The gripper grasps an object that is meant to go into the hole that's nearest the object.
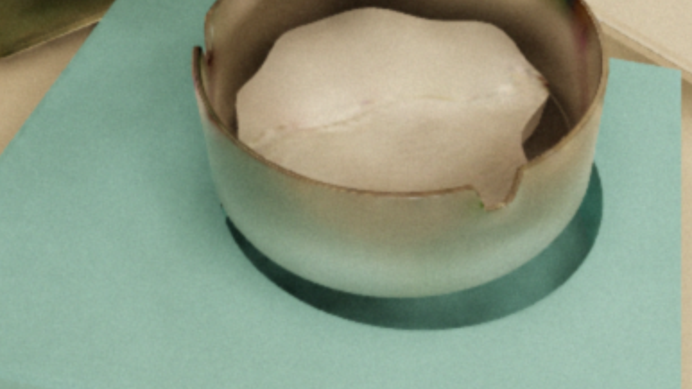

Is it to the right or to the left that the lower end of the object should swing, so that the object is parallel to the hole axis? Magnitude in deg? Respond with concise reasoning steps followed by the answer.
Lower end at (403, 150)
30 mm back along its center line: (402, 44)
If it were straight, that would be at (412, 39)
The difference has a component of 9.3 px to the left
At about 5.06 px/mm, that's 9.3 / 5.06 = 1.8 mm
Its top leans asin(1.8 / 30) = 3° that way, so its lower end points to the right
Final answer: left, 3 degrees
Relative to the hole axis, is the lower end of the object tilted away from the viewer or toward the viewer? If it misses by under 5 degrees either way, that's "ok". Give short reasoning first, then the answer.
Lower end at (403, 150)
30 mm back along its center line: (402, 44)
If it were straight, that would be at (412, 39)
The difference has a component of 4.6 px toward the viewer
At about 3.05 px/mm, that's 4.6 / 3.05 = 1.5 mm
Its top leans asin(1.5 / 30) = 3° that way, so its lower end points away from the viewer
Final answer: ok
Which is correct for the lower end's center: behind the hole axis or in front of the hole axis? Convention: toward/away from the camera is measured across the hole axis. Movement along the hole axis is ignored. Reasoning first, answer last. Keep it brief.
Lower end at (403, 150), hole at (414, 175)
Gap along the axis ≈ 5.0 mm
Pushed straight in, it lands at (402, 166)
Its miss has a component of 8.1 px away from the viewer
Scale that way ≈ 3.15 px/mm
Offset = 8.1 / 3.15 = 2.6 mm
Final answer: behind
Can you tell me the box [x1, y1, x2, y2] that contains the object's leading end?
[215, 33, 587, 301]
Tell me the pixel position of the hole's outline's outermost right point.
(602, 191)
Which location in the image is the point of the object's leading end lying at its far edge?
(413, 33)
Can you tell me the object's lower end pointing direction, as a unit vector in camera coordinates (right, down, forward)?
[-0.04, 0.70, 0.72]
